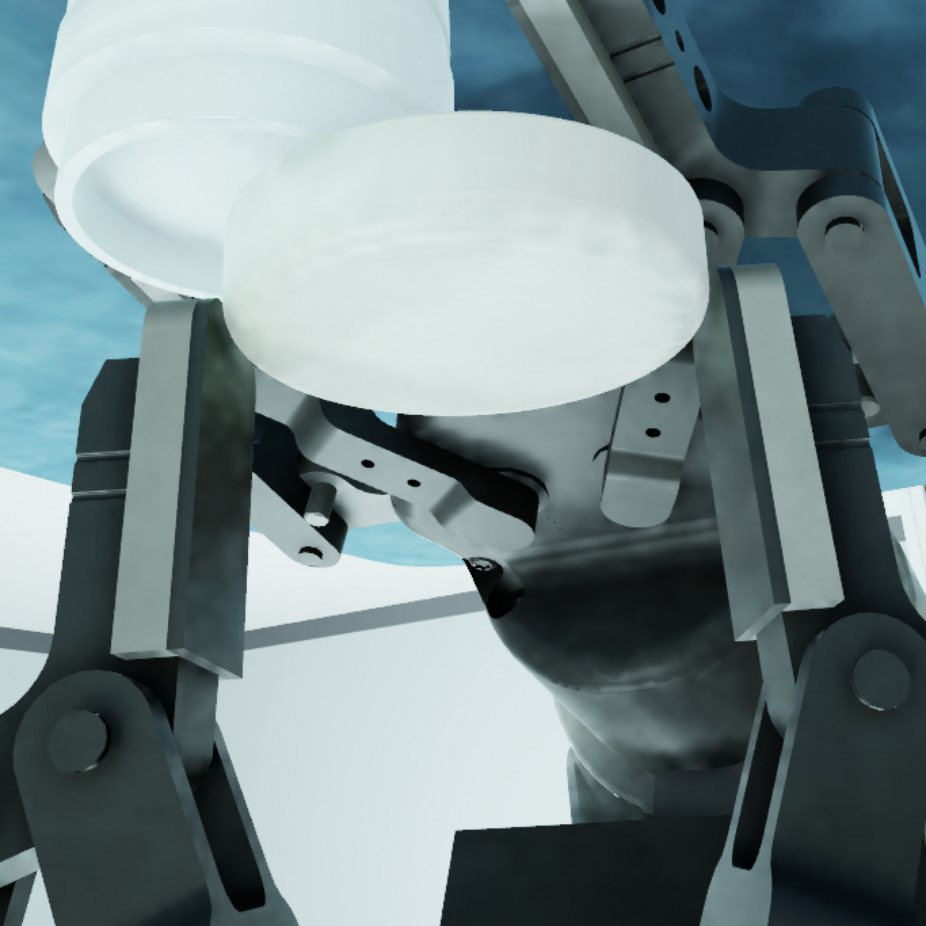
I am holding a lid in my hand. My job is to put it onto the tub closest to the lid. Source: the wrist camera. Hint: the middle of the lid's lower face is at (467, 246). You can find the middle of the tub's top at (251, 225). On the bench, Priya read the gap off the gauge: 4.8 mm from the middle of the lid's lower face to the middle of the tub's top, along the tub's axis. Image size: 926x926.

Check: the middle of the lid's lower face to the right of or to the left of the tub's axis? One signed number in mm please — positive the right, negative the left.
25.6
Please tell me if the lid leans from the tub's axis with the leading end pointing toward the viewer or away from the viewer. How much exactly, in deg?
1 degree toward
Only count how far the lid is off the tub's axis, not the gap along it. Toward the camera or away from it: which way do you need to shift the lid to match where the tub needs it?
Away
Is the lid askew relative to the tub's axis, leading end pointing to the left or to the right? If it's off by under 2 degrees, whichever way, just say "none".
none
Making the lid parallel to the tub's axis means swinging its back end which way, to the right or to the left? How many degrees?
1 degree left
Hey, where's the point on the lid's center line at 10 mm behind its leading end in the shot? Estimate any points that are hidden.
(470, 323)
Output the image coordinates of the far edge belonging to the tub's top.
(262, 306)
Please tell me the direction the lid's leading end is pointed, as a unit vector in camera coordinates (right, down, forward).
[-0.06, -0.90, 0.42]
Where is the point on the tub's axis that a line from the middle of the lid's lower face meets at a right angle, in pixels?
(248, 260)
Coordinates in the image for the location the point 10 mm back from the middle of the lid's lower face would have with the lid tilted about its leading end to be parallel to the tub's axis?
(469, 322)
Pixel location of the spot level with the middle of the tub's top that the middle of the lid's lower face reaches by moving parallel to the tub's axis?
(467, 211)
